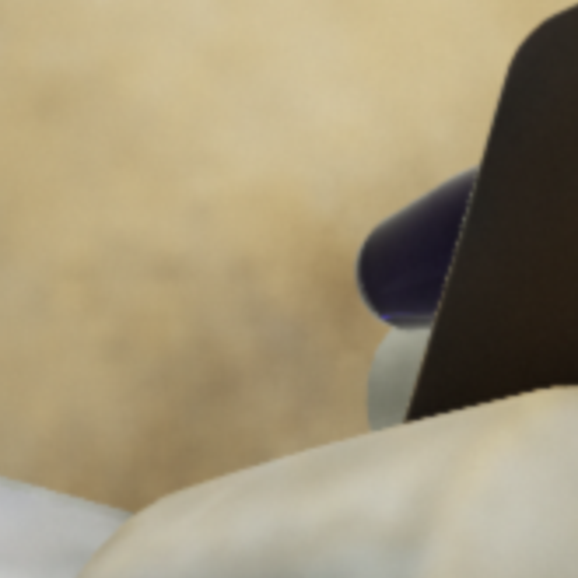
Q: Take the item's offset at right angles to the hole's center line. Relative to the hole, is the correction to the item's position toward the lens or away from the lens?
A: Away from the lens
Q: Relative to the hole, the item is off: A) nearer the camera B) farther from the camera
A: A
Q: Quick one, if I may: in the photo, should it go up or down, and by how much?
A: Down, 7.3 mm
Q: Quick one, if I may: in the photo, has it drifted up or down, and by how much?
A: Up, 7.3 mm
